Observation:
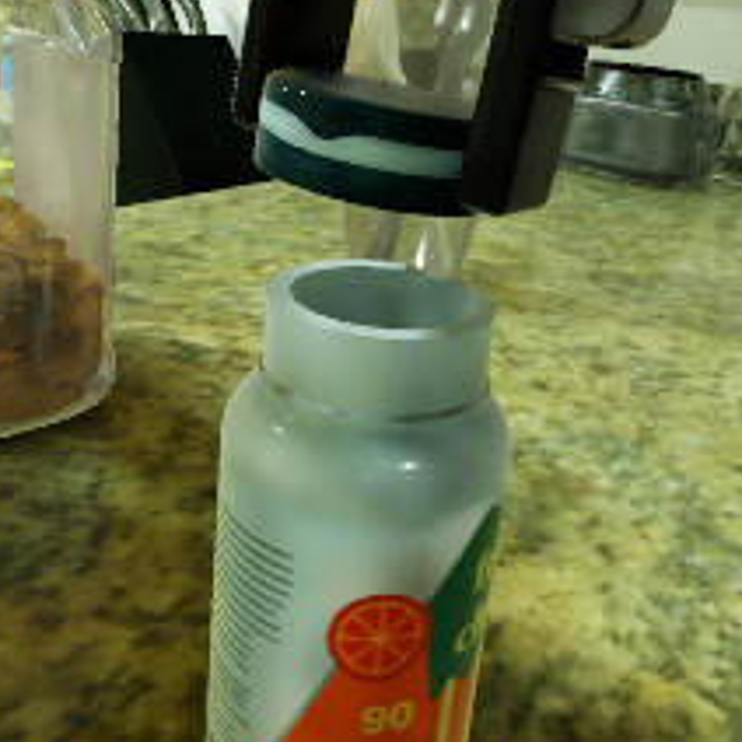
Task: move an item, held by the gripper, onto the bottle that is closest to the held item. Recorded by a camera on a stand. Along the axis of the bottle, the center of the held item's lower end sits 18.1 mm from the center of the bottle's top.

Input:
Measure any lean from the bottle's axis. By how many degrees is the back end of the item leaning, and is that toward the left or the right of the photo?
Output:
4.8°, toward the right.
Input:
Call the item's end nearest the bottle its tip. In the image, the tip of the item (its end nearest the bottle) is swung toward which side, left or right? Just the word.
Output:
left
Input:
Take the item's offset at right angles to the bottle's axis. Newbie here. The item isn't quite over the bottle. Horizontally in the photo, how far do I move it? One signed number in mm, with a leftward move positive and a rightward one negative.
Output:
-3.4 mm
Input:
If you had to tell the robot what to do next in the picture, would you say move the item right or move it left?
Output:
I'd say move it right.
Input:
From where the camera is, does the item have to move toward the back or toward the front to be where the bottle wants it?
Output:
front
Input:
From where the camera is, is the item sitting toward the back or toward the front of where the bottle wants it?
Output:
back
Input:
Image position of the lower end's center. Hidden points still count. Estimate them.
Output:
(375, 179)
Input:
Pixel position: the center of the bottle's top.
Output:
(383, 293)
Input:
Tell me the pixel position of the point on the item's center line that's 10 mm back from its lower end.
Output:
(387, 120)
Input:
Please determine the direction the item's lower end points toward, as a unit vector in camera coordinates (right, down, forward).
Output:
[-0.20, 0.94, 0.29]
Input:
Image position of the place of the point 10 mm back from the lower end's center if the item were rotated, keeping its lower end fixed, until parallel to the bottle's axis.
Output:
(382, 119)
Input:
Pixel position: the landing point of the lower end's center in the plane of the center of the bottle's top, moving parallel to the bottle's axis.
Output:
(364, 282)
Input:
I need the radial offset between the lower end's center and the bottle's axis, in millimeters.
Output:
5.8 mm
